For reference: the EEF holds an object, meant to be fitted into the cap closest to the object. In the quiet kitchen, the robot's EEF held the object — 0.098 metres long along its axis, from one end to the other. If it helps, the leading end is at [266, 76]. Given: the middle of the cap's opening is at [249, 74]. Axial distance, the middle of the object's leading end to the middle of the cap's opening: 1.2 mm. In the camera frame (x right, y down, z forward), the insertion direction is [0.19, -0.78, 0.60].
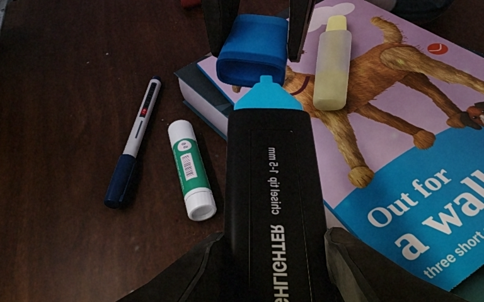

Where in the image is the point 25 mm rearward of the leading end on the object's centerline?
[268, 122]

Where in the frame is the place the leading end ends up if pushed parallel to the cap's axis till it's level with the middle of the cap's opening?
[266, 74]

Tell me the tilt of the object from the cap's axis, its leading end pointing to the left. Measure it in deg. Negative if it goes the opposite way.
9

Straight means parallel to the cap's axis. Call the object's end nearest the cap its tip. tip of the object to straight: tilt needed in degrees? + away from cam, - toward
-5°

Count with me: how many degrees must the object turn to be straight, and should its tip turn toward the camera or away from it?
5 degrees, toward the camera.

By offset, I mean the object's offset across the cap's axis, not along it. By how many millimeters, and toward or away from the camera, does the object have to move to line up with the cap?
1.9 mm away from the camera.

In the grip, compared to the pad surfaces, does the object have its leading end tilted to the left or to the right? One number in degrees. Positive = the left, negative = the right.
0
